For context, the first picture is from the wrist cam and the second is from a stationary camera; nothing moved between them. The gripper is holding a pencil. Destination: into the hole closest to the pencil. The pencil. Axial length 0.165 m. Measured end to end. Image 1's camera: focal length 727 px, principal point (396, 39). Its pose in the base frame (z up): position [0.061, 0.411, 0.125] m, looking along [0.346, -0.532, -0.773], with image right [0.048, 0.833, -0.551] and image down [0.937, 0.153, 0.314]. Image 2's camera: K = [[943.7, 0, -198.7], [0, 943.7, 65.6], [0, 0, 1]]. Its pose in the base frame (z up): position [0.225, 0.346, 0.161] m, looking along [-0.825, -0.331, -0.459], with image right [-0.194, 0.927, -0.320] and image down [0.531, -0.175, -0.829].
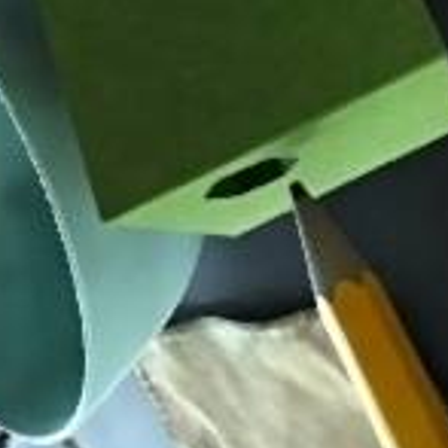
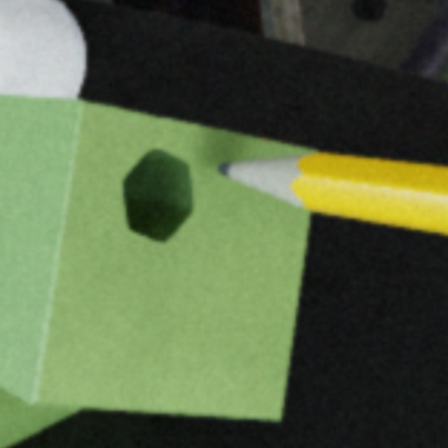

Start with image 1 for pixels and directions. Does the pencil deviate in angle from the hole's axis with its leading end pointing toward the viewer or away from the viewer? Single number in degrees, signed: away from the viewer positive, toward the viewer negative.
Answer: 1

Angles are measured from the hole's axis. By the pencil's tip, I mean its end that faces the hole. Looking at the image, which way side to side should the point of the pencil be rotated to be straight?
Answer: Right

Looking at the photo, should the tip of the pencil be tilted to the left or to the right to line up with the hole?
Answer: To the right.

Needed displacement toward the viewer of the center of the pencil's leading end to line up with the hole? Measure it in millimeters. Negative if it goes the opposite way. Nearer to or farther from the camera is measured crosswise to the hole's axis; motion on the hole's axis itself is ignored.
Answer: -6.9

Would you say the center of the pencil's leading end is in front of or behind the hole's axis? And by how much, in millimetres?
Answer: 6.9 mm in front

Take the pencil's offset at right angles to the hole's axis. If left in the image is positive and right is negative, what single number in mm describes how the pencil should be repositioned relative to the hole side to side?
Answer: +4.7 mm

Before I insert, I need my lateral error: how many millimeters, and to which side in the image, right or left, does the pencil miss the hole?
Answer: 4.7 mm, right
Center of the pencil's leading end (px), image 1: (293, 182)
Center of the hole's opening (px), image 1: (252, 178)
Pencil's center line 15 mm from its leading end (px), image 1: (347, 292)
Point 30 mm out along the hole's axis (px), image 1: (336, 403)
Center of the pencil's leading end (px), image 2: (220, 168)
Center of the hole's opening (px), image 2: (158, 195)
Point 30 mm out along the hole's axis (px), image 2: (345, 230)
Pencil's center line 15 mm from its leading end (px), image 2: (317, 182)
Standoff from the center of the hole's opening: 4.3 mm
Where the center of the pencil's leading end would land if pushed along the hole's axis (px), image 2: (197, 165)
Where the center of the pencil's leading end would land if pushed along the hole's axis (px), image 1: (281, 152)
